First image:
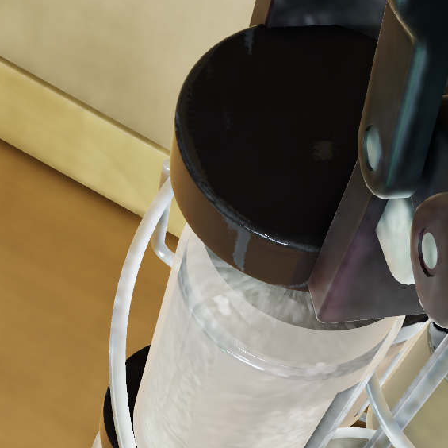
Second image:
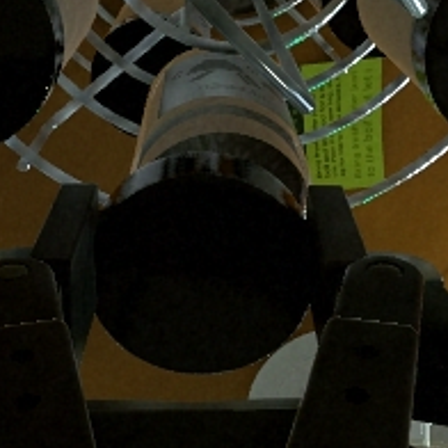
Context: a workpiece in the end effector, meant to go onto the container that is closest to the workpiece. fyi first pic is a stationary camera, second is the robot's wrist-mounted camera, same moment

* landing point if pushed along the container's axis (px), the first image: (277, 248)
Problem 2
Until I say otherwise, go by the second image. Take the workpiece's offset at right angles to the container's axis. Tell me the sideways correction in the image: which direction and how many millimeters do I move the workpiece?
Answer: Right, 4.5 mm
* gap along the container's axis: 23.7 mm
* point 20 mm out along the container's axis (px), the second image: (222, 231)
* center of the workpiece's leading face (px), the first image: (308, 174)
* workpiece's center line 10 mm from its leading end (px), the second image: (201, 275)
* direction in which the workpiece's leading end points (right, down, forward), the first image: [-0.24, 0.47, 0.85]
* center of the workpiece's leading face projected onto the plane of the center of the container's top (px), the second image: (201, 208)
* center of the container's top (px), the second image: (220, 197)
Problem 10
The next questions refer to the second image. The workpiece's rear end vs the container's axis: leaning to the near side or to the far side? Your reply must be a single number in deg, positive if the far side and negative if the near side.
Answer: +4
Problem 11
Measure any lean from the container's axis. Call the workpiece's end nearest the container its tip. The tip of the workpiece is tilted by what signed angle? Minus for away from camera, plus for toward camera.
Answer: +4°
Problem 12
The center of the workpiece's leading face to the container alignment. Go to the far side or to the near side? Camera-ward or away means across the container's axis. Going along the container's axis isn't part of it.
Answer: near side
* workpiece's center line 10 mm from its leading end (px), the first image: (318, 137)
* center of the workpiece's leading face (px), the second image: (201, 251)
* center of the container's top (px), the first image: (297, 268)
